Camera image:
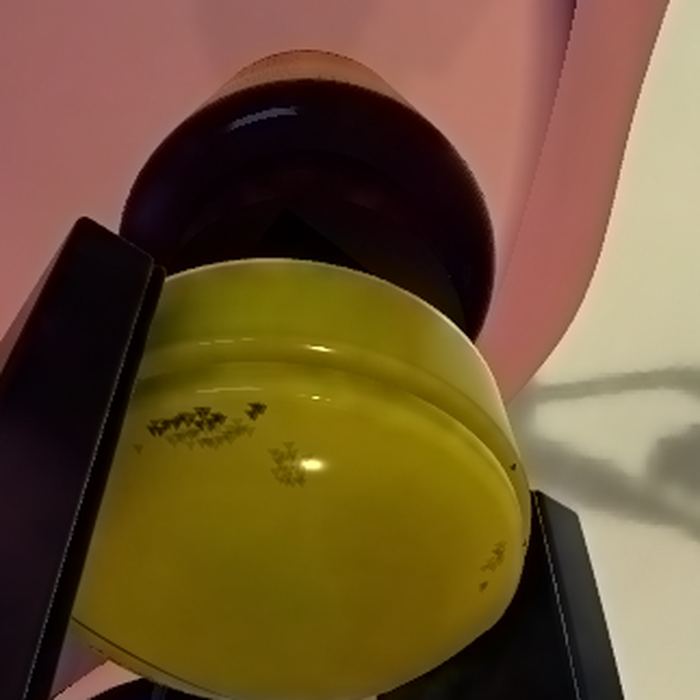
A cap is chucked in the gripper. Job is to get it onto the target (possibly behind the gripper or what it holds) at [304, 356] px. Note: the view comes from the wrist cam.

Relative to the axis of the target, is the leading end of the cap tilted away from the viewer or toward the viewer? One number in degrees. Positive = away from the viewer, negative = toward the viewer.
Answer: -13
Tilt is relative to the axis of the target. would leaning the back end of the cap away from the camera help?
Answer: no
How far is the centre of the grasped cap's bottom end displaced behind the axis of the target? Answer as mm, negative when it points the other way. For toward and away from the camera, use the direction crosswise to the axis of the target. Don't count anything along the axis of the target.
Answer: 5.2
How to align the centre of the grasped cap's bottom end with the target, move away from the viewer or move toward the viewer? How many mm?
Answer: 5.2 mm toward
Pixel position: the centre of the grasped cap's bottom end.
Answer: [277, 456]
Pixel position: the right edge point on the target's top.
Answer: [467, 362]
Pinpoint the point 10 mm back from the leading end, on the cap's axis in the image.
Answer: [270, 542]
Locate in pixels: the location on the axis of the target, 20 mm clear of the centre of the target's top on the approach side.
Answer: [302, 464]
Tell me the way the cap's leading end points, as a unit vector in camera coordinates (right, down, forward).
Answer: [0.10, -0.51, 0.86]
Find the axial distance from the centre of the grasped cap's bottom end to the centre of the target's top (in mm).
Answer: 10.3
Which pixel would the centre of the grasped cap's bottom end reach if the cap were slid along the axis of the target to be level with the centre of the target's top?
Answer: [281, 403]
